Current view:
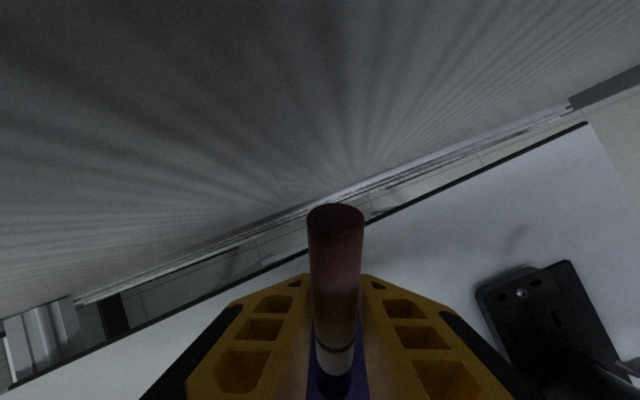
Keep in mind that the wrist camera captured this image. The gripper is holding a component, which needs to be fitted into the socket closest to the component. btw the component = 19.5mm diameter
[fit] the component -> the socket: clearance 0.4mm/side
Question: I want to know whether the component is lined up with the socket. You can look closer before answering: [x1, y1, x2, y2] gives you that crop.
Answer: [240, 210, 430, 400]
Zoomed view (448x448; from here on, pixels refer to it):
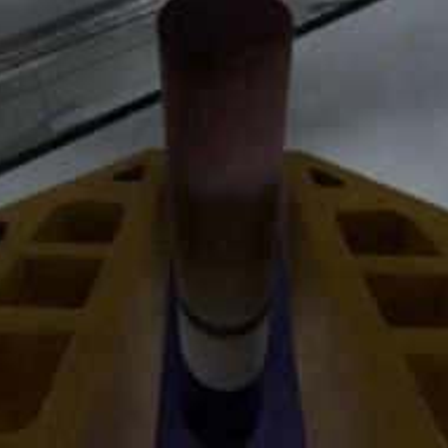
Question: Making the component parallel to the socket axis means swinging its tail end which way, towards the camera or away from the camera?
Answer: away
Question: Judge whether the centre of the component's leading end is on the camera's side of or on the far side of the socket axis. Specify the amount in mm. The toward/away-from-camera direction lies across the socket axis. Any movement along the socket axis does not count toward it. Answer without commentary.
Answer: 2 mm to the far side
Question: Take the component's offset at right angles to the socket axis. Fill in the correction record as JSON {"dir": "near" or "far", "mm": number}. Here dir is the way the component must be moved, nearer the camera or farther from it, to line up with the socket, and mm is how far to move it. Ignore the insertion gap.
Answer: {"dir": "near", "mm": 2}
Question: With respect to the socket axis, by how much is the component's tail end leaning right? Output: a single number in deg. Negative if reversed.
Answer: -4
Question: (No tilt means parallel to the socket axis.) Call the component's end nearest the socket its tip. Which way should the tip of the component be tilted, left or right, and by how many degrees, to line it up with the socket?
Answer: Left, 4 degrees
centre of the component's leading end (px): (223, 339)
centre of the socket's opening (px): (219, 394)
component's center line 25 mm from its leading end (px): (223, 275)
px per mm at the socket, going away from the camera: 5.0
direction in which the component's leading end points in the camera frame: [0.03, 0.89, 0.46]
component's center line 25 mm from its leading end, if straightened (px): (233, 272)
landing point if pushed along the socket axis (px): (216, 383)
